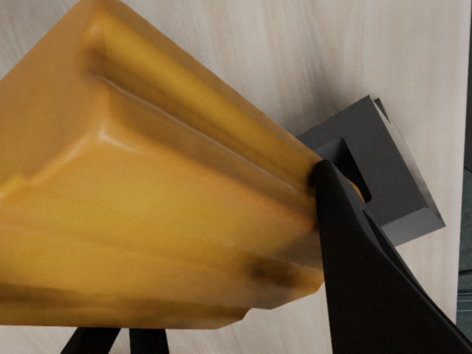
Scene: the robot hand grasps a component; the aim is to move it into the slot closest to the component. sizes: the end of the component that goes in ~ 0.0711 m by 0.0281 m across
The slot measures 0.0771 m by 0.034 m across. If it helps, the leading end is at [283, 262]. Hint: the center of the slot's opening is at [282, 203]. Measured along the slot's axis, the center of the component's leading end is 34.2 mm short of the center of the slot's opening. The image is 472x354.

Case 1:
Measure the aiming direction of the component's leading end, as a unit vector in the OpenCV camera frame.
[0.59, 0.31, 0.75]

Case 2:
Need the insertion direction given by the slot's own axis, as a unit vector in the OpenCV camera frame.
[0.58, 0.30, 0.76]

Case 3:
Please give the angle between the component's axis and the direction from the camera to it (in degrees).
29.9 deg

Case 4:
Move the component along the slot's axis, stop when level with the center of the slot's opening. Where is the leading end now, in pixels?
[323, 273]

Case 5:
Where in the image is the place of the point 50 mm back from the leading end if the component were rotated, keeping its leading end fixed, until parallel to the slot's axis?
[191, 237]

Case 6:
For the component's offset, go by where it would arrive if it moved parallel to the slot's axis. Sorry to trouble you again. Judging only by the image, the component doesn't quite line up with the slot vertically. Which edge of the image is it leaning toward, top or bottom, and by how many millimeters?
Bottom, 21.8 mm

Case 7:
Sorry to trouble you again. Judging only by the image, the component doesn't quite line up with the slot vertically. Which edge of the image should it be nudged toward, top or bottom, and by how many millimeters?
Top, 21.8 mm

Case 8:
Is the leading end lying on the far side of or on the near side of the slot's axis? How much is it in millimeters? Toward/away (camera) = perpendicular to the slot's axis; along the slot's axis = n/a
near side, 30.7 mm

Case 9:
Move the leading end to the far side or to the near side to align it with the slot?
far side

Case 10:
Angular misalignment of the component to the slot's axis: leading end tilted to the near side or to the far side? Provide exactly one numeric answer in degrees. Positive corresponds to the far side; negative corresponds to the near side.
-0.4

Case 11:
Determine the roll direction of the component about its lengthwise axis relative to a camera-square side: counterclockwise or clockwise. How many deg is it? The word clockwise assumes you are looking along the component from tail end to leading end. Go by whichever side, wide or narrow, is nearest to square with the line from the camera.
counterclockwise, 34.5 deg

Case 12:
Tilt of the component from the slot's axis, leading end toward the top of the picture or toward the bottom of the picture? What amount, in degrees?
down, 0.3 deg

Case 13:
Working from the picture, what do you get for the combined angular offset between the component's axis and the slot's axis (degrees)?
0.5 deg
